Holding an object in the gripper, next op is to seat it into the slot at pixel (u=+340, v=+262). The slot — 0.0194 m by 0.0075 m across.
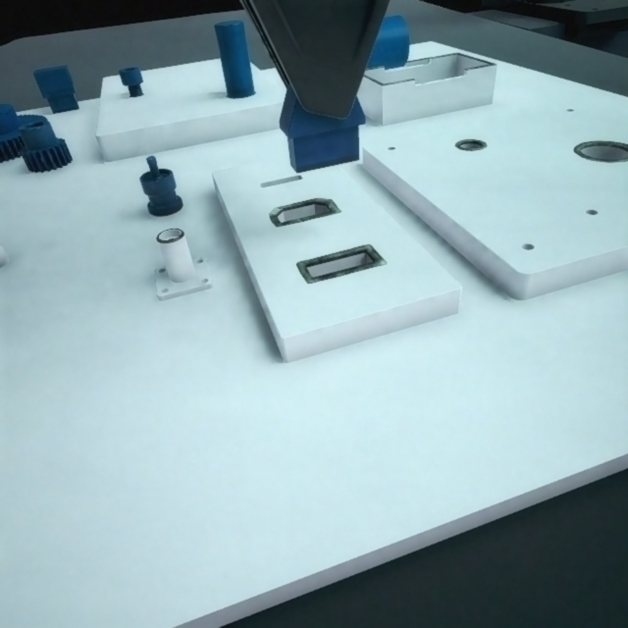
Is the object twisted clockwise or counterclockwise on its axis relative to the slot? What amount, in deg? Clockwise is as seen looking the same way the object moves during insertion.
0 deg

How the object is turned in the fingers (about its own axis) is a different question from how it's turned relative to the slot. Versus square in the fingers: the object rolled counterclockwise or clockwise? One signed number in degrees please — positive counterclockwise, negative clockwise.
0

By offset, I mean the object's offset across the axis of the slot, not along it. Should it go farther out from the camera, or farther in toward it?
Farther in toward the camera, 12.8 mm.

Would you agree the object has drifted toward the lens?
No

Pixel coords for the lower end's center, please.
(324, 162)

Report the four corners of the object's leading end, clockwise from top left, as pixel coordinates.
(290, 165), (351, 152), (359, 160), (296, 173)

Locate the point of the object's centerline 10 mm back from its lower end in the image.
(322, 126)

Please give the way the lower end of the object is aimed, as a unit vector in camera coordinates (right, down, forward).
[0.08, 0.77, 0.63]

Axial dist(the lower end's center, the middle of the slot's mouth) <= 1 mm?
No

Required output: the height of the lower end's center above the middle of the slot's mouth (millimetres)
25.1

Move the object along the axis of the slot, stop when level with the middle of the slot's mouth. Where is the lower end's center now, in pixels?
(331, 241)

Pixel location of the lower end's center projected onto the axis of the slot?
(334, 180)
